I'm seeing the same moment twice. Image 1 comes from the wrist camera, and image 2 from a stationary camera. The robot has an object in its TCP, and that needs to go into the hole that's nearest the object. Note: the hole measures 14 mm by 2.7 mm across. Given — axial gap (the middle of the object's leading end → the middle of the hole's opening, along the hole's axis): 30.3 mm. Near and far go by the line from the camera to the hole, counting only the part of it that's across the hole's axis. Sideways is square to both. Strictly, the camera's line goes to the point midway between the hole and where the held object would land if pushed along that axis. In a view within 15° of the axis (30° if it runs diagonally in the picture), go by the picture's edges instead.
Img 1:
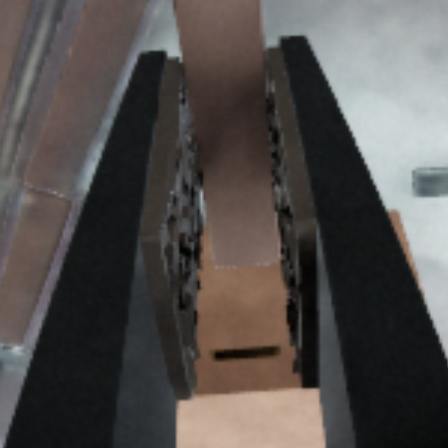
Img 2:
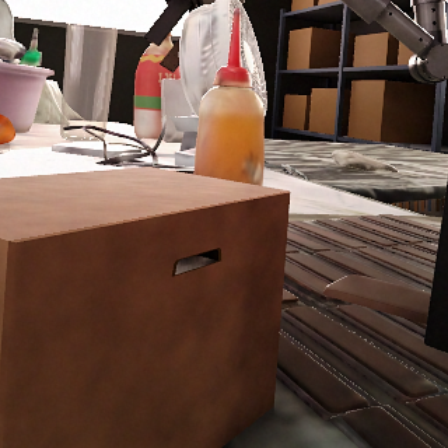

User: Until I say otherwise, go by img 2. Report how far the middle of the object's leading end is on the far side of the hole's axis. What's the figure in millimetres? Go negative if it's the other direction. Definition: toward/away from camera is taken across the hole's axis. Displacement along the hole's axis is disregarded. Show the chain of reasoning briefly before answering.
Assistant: Img 2: leading end at (335, 281), hole at (198, 261)
Img 1: leading end at (247, 266), hole at (245, 353)
Let g be the gap along the axis, d the offset away from img 2's camera, and s the offset downward in img 2
s ≈ -2.7 mm
In img 2 it looks 22.7 mm out along the axis: 0.82 g + 0.58 d + 0.01 s = 22.7
In img 1 it looks 2.2 mm across the axis (right is positive): -0.93 d + 0.38 s = 2.2
Solving: g = 30.2 mm, d = -3.5 mm
So: -3.5
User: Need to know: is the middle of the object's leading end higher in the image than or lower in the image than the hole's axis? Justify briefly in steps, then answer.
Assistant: Leading end at (335, 281), hole at (198, 261)
Gap along the axis ≈ 30.3 mm
Pushed straight in, it lands at (192, 244)
Its miss has a component of 14.2 px up in the image
Scale that way ≈ 5.24 px/mm
Offset = 14.2 / 5.24 = 2.7 mm
So: Higher
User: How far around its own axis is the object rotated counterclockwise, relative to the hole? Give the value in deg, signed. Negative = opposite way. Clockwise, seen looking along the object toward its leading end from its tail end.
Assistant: 0
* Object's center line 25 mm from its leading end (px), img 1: (234, 155)
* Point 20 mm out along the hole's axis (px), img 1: (237, 291)
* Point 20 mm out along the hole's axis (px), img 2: (286, 285)
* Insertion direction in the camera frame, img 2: [-0.82, -0.07, 0.56]
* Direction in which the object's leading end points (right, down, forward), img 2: [-0.82, -0.08, 0.56]
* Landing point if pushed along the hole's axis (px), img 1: (257, 365)
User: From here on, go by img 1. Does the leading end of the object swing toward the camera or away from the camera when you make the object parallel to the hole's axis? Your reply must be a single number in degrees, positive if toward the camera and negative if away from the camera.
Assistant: 0
